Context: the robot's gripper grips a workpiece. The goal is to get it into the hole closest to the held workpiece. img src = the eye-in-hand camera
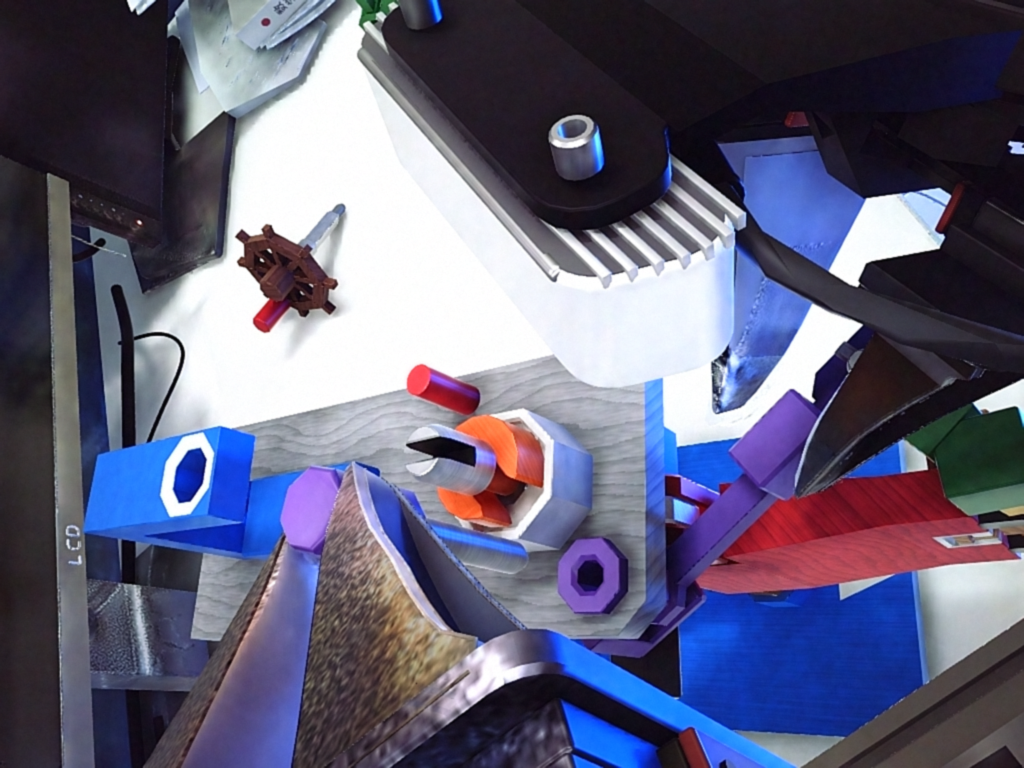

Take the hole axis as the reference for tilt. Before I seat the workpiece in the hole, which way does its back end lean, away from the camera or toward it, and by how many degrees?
Toward the camera, by 4 degrees.

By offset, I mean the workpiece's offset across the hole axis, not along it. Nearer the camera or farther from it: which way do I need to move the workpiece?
Farther from it.

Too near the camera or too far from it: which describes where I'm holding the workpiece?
Too near the camera.
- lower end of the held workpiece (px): [521, 559]
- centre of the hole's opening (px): [587, 575]
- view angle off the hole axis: 34°
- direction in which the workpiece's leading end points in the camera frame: [0.56, 0.29, 0.78]
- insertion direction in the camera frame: [0.61, 0.28, 0.74]
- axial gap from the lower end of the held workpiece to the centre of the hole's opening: 0.030 m
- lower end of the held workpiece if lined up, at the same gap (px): [513, 557]
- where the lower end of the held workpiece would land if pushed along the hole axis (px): [595, 576]
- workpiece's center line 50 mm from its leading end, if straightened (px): [350, 520]
